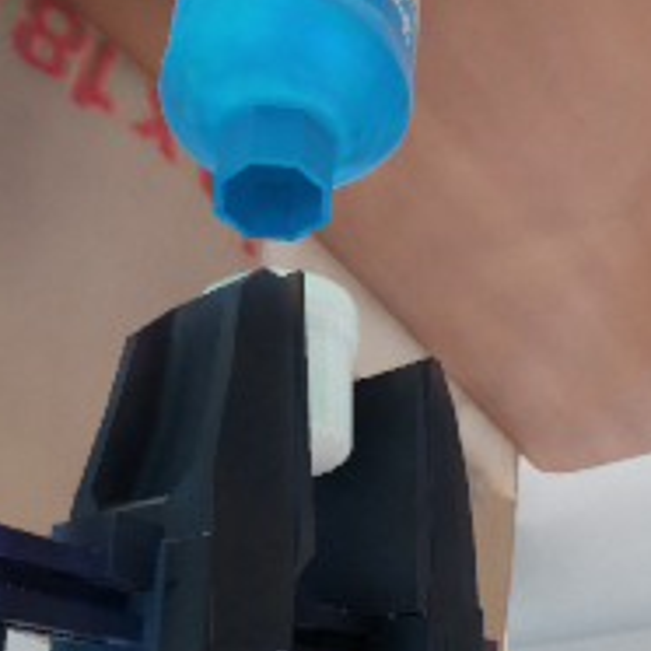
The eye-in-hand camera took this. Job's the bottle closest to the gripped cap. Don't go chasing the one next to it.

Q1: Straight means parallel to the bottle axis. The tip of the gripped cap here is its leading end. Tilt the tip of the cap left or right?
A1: Right

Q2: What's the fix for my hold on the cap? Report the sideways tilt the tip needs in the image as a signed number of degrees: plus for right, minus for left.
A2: 7.4°

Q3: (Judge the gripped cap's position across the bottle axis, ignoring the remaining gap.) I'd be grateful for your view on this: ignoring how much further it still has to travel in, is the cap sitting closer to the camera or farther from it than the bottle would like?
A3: farther

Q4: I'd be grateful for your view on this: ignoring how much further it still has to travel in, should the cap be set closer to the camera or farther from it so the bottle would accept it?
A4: closer

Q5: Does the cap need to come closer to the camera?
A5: Yes.

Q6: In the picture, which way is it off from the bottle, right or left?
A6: right

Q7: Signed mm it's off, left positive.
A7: -2.1 mm

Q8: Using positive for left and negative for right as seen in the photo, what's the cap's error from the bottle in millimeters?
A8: -2.1 mm
